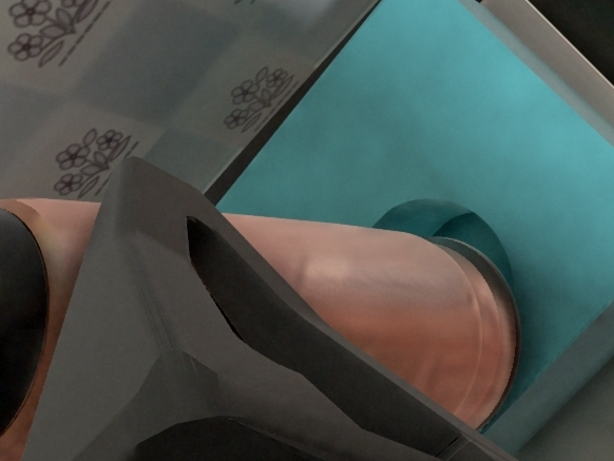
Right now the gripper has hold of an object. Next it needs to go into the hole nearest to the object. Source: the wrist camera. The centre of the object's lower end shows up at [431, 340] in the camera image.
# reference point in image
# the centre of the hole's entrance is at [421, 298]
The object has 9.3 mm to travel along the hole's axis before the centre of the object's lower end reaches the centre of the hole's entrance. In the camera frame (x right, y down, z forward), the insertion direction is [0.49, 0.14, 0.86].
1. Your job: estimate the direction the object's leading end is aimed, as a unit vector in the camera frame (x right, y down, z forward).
[0.54, 0.17, 0.82]
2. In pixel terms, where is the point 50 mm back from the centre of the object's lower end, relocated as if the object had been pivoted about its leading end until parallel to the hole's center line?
[304, 345]
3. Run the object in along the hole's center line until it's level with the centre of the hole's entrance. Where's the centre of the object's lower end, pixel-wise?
[449, 339]
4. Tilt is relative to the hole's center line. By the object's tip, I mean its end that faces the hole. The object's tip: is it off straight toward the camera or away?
Toward, by 3°.
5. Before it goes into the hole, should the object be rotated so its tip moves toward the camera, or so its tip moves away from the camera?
It should be rotated so its tip moves away from the camera.
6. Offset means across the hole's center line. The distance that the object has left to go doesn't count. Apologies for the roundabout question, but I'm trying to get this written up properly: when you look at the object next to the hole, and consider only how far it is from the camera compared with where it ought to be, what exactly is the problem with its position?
It's too close to the camera
